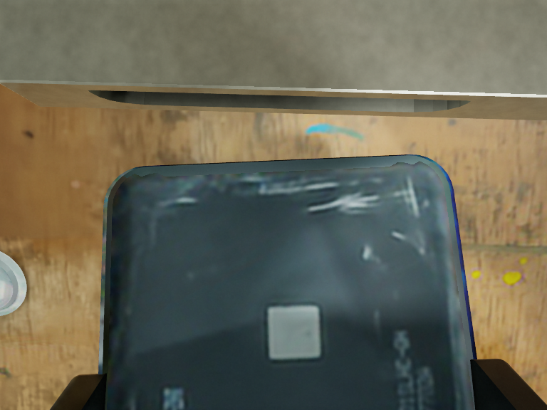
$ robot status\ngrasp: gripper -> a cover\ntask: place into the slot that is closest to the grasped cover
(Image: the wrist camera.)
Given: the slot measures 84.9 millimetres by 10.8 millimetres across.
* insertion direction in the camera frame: [0.03, -1.00, 0.07]
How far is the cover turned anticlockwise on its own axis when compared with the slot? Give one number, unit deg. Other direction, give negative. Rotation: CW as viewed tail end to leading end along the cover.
-1
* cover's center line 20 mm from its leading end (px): (282, 247)
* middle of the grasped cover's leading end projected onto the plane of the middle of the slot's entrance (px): (279, 104)
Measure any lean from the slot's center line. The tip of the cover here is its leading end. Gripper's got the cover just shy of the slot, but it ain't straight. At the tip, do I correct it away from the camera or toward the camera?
Toward
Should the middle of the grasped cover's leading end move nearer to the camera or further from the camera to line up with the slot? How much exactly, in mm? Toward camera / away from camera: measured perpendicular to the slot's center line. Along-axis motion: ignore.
1.5 mm nearer
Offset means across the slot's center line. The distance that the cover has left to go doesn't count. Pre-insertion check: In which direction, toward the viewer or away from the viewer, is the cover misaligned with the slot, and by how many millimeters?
Away from the viewer, 1.5 mm
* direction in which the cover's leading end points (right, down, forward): [-0.05, -0.97, 0.23]
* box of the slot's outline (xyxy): [94, 90, 470, 112]
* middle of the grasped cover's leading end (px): (277, 162)
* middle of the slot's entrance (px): (279, 102)
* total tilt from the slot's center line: 10 degrees
